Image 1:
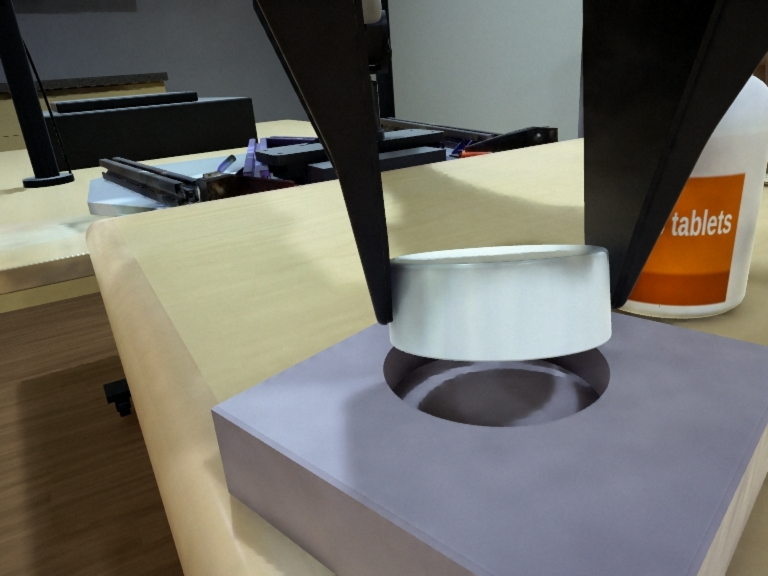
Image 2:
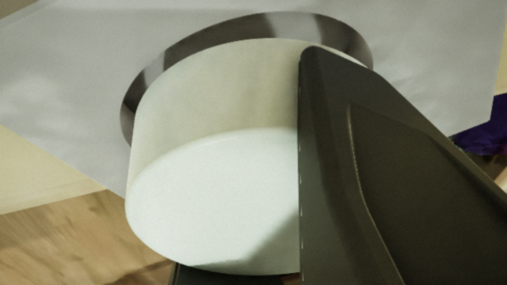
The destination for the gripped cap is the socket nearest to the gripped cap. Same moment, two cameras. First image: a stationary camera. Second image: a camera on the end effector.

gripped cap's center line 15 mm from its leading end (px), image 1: (493, 262)
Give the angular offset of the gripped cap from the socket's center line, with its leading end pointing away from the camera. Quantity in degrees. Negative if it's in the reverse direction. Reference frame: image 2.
+9
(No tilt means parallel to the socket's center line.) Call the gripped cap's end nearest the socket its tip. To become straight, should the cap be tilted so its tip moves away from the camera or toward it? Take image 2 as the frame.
It should be tilted so its tip moves toward the camera.
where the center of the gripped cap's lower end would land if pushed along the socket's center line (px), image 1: (496, 362)
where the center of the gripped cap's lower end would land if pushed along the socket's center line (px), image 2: (254, 104)
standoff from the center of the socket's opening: 6.5 mm
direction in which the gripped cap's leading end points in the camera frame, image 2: [-0.04, -0.79, 0.61]
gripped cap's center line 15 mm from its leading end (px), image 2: (268, 208)
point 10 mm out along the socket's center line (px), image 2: (265, 153)
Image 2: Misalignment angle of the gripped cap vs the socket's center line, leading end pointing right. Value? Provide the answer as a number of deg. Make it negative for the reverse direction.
+11
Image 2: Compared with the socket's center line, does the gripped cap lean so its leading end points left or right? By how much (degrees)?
right, 11°
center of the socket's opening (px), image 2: (250, 107)
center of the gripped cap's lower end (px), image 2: (263, 134)
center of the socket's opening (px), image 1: (492, 361)
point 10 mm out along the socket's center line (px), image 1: (492, 319)
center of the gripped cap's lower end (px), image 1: (496, 334)
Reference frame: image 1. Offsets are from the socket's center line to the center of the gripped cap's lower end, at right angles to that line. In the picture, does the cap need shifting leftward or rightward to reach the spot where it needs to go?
It needs shifting leftward.
